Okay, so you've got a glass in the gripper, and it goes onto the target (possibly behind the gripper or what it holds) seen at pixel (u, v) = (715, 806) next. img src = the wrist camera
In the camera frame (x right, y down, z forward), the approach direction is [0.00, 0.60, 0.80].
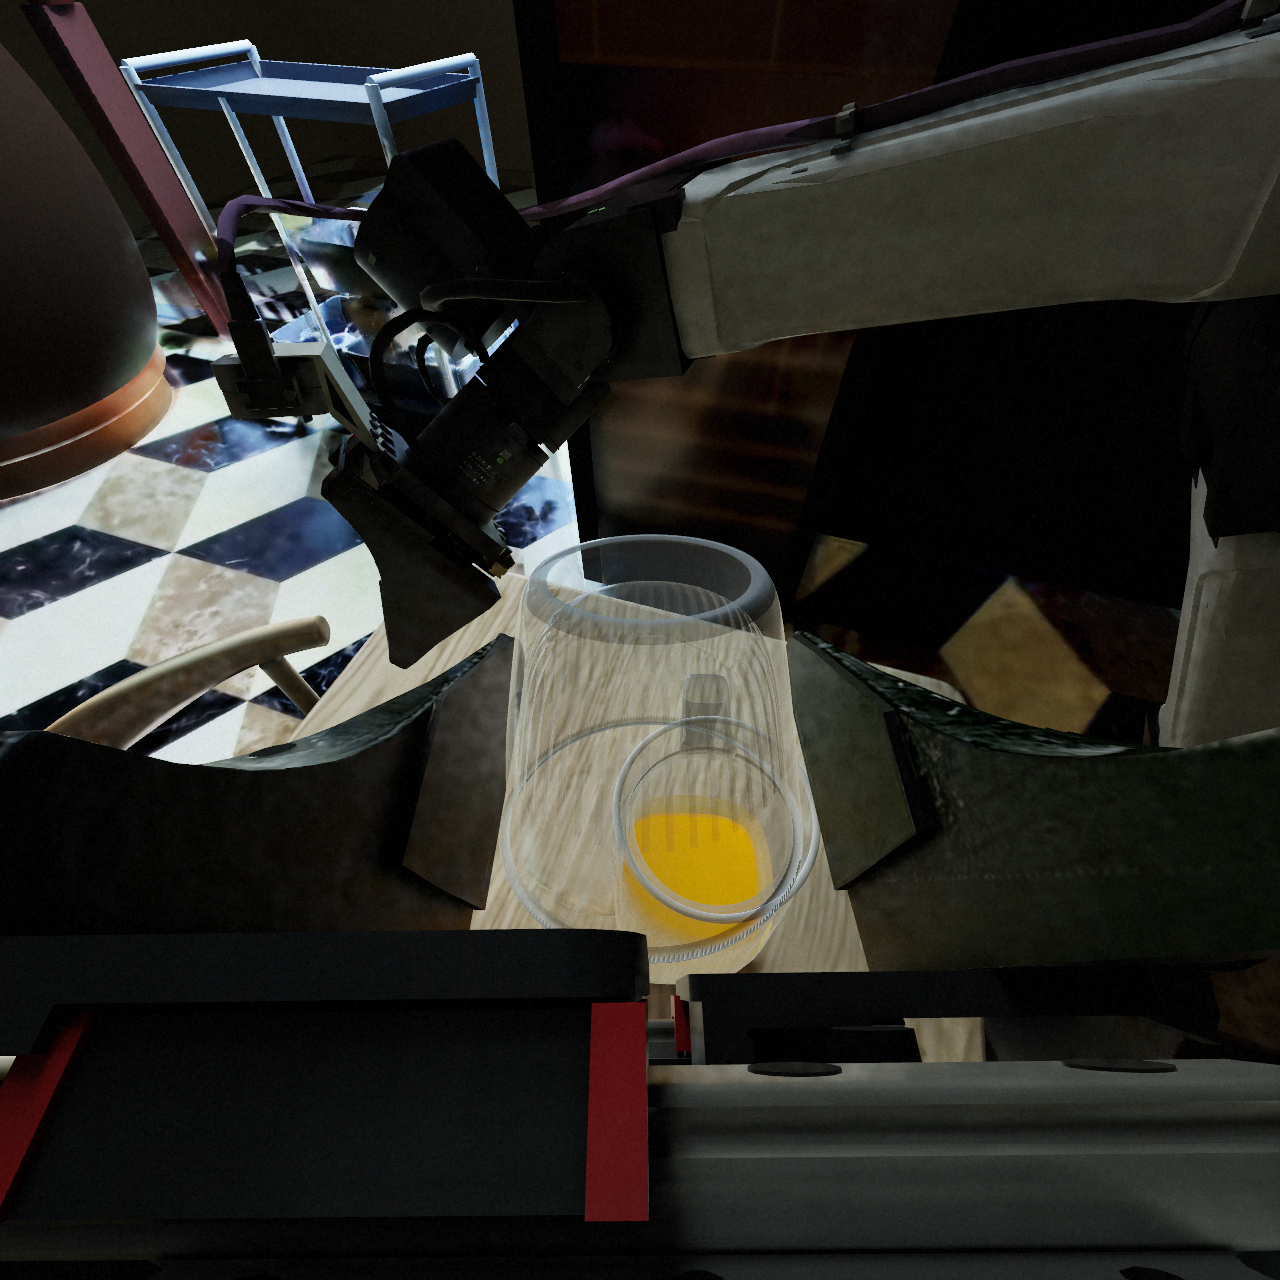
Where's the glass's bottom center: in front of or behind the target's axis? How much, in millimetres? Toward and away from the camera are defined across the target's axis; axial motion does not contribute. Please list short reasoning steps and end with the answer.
Bottom at [650, 814], target at [715, 806]
Gap along the axis ≈ 32.4 mm
Pushed straight on, it lands at [649, 844]
Its miss has a component of 53.6 px toward the viewer
Scale that way ≈ 2.79 px/mm
Offset = 53.6 / 2.79 = 19.2 mm
Final answer: 19.2 mm in front
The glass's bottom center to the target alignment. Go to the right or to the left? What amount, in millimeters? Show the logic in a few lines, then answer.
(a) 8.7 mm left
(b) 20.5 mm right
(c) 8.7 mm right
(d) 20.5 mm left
Bottom at [650, 814], target at [715, 806]
Gap along the axis ≈ 32.4 mm
Pushed straight on, it lands at [649, 844]
Its miss has a component of 57.7 px to the left
Scale that way ≈ 2.82 px/mm
Offset = 57.7 / 2.82 = 20.5 mm
Final answer: b
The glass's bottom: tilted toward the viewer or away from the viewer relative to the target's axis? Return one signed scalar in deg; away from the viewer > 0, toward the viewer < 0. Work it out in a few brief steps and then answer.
If it were straight, the glass would be seen about 18° from end-on
It's seen about 42° from end-on
Its rear end leans 42 - 18 = 24° away from the viewer, so its bottom points toward the viewer
Final answer: -24
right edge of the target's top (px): [822, 833]
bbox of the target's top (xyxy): [612, 714, 820, 923]
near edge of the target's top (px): [696, 919]
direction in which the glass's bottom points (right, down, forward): [0.02, 0.87, 0.50]
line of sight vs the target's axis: 20°
